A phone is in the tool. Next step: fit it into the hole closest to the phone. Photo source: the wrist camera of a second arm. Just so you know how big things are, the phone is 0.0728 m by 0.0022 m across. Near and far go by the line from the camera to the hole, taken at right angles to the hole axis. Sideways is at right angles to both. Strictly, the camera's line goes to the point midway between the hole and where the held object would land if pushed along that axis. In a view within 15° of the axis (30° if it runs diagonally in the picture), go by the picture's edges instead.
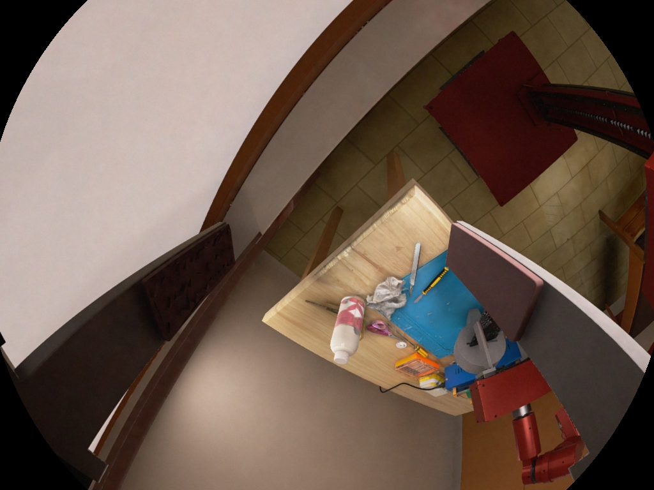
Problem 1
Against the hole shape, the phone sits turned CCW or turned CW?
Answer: CCW
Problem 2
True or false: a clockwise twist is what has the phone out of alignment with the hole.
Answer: False
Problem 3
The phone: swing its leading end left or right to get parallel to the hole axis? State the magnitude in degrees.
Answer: 1° right
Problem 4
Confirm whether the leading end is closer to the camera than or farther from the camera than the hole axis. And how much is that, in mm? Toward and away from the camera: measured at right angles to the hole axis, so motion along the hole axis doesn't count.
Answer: Can't tell exactly from this view: probably between 9.0 mm closer and 3.0 mm farther. I'd look again from closer, or from another side.
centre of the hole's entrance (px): [482, 342]
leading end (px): [482, 342]
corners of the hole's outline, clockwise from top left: [466, 342], [496, 339], [497, 341], [466, 344]
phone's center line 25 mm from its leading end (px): [485, 336]
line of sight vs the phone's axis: 36°
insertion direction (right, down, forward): [0.20, 0.83, 0.52]
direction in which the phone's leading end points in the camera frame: [0.21, 0.82, 0.54]
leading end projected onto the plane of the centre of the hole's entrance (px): [482, 342]
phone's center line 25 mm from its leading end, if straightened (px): [485, 336]
